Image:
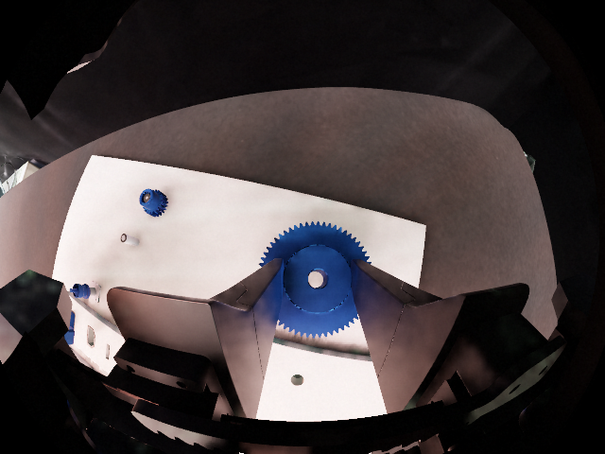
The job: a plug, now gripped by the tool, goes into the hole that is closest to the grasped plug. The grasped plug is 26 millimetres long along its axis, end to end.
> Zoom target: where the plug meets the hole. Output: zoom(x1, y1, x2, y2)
zoom(30, 280, 130, 380)
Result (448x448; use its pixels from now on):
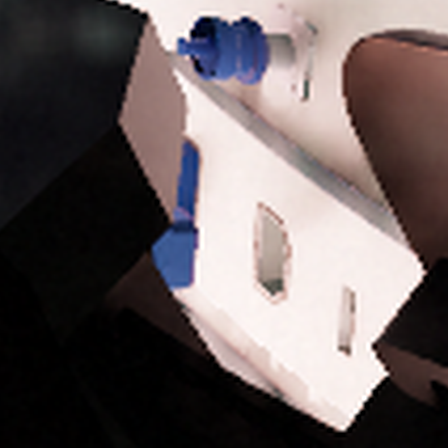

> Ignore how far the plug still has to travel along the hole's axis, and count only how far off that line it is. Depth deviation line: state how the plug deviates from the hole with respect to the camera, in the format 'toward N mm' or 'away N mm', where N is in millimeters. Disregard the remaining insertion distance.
away 5 mm

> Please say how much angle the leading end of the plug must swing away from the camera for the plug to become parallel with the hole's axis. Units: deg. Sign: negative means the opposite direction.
-4
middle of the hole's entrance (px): (271, 257)
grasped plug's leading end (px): (186, 251)
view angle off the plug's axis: 54°
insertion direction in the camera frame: [-0.01, 0.25, 0.97]
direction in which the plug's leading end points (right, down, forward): [-0.06, 0.33, 0.94]
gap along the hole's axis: 21 mm
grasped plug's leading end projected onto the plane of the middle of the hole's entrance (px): (255, 242)
